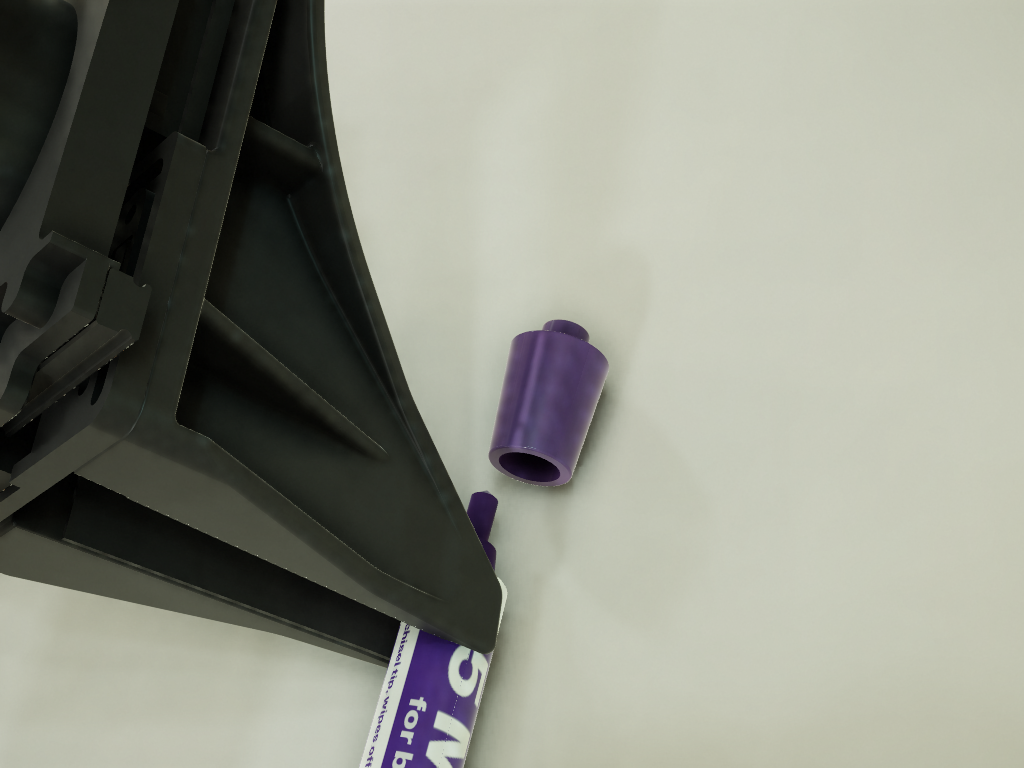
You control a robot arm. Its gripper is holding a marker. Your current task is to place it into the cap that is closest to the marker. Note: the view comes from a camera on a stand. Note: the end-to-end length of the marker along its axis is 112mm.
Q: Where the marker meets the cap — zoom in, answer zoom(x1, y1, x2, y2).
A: zoom(420, 400, 620, 600)
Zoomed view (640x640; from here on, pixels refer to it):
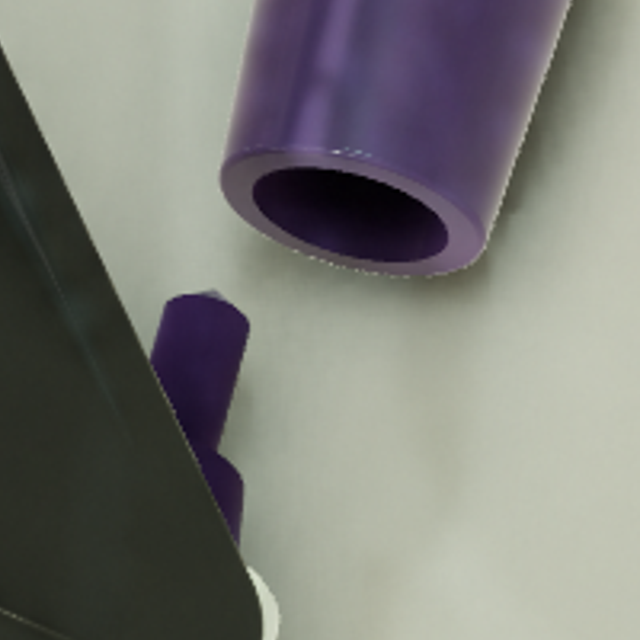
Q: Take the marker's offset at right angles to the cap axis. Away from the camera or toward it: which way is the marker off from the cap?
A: away
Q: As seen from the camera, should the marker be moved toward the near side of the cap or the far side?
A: near
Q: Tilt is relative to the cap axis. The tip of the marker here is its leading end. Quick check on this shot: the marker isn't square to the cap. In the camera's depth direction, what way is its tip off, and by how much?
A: Away from the camera, 8°
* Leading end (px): (214, 289)
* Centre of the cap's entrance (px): (350, 215)
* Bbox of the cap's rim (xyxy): [251, 166, 449, 262]
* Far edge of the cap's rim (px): (338, 254)
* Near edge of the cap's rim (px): (362, 175)
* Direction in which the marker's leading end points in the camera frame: [0.22, -0.80, 0.55]
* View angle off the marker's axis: 60 degrees
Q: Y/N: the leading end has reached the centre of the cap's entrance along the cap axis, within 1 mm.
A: No
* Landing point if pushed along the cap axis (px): (234, 218)
